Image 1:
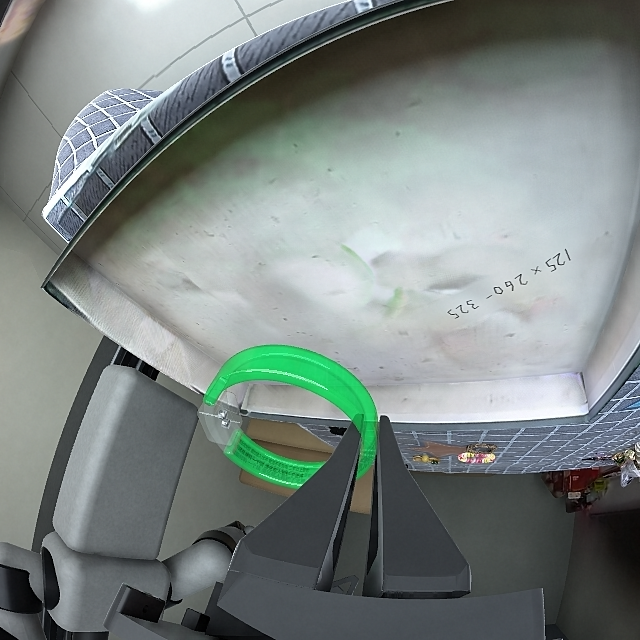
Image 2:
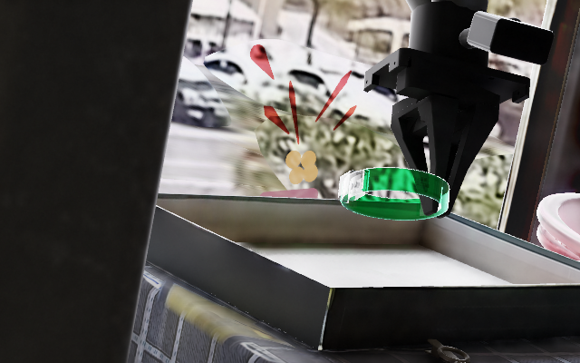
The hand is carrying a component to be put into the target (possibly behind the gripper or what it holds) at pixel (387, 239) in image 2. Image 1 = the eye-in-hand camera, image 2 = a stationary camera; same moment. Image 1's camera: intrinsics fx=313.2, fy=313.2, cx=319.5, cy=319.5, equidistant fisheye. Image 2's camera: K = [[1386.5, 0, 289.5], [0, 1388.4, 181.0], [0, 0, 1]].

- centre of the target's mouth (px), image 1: [308, 365]
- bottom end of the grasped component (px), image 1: [293, 417]
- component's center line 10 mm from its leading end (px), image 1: [287, 434]
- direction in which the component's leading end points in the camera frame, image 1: [0.18, -0.52, 0.83]
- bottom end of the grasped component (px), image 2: [393, 205]
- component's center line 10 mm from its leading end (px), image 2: [394, 191]
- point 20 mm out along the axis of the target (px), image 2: [393, 211]
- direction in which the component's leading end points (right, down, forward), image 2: [-0.10, 0.95, -0.28]
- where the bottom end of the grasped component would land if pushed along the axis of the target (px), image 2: [386, 239]
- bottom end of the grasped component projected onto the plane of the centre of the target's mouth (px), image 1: [306, 366]
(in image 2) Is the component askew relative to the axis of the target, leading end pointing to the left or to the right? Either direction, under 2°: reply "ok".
right
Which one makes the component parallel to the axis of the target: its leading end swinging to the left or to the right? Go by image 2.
left
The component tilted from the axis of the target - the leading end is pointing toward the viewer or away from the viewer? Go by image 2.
toward
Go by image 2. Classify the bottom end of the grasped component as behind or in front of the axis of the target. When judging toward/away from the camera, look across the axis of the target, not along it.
in front
